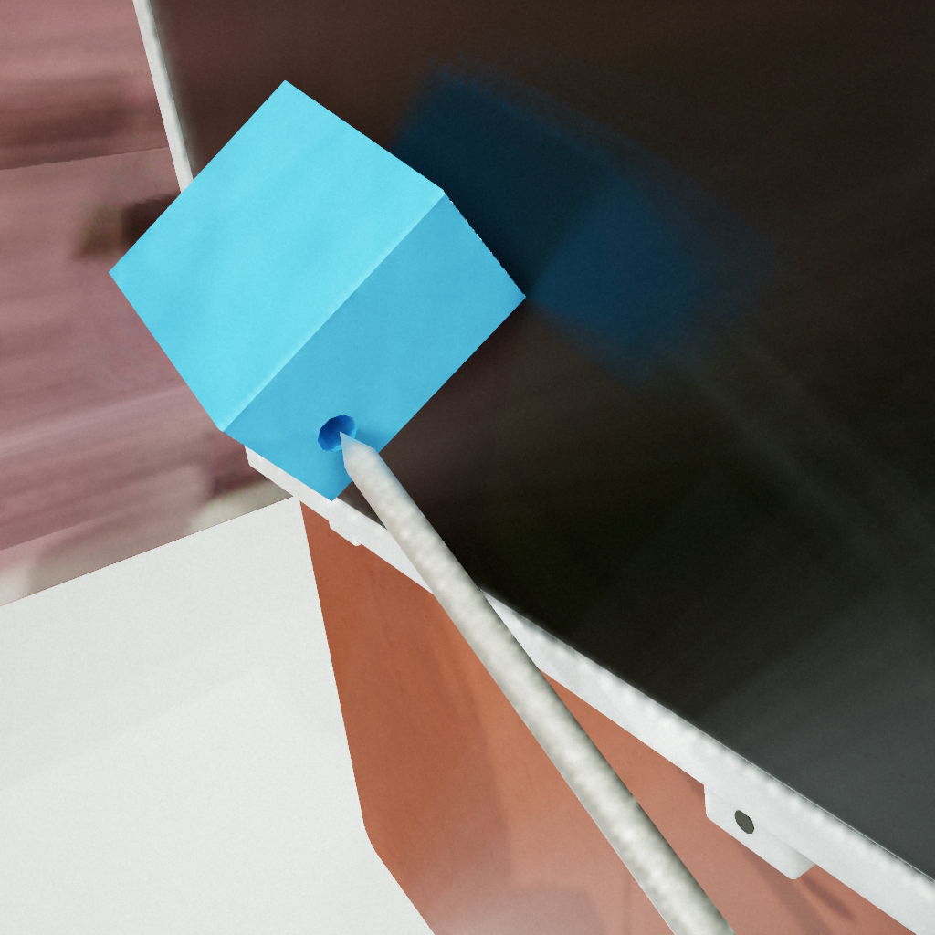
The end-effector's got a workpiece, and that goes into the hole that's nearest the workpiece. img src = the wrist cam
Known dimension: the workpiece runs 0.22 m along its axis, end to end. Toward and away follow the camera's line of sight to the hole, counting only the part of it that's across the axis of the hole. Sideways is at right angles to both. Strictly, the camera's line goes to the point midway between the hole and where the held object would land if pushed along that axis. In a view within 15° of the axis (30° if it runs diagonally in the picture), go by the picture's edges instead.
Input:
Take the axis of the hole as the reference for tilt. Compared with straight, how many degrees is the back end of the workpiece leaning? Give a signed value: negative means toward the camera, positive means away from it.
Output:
+9.2°

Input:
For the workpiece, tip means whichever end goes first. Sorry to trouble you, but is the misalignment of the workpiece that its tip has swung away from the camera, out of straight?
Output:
No

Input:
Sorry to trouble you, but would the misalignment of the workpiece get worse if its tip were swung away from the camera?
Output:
No
